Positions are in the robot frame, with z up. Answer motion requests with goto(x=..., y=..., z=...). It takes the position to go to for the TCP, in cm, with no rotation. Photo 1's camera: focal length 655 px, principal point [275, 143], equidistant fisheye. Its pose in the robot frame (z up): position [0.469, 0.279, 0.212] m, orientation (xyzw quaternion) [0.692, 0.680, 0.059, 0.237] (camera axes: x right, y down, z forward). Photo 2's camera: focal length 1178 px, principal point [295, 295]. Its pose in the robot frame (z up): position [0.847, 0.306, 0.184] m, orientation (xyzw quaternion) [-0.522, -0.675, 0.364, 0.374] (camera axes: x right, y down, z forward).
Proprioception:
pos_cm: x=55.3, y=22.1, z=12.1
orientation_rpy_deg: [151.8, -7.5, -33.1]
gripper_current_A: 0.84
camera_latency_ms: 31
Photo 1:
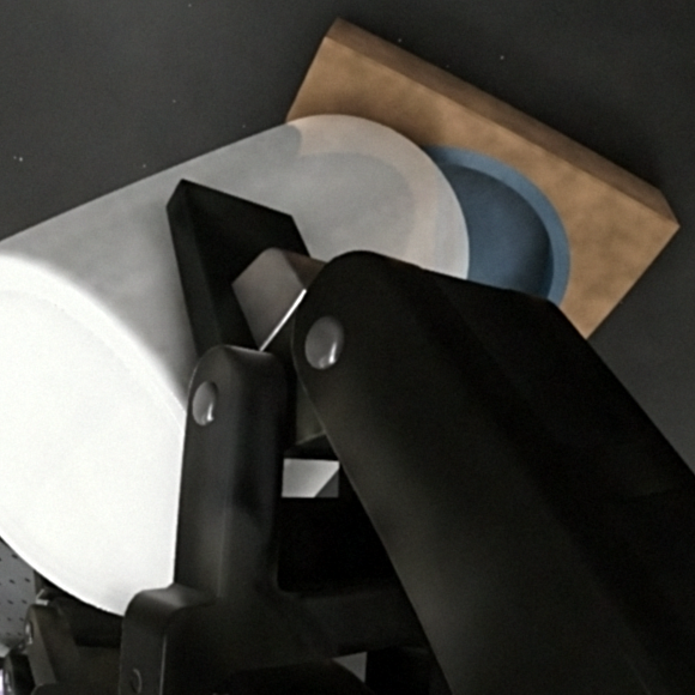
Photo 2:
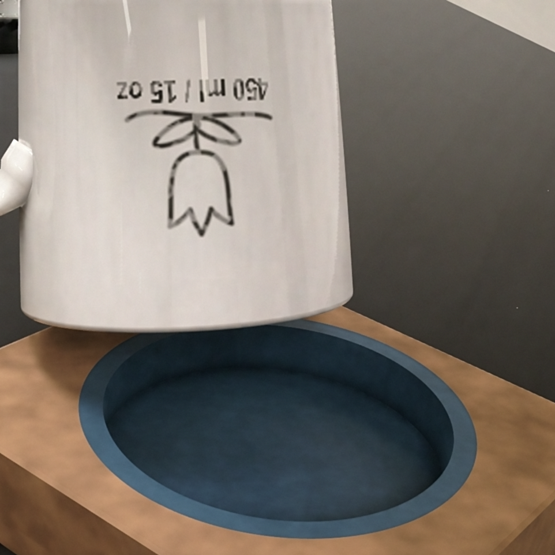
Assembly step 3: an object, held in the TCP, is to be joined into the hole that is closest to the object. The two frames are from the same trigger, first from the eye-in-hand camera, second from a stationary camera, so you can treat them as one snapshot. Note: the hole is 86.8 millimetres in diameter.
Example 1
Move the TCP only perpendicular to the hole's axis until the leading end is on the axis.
goto(x=57.2, y=25.1, z=12.1)
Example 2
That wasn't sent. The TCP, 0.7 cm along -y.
goto(x=55.3, y=21.4, z=12.1)
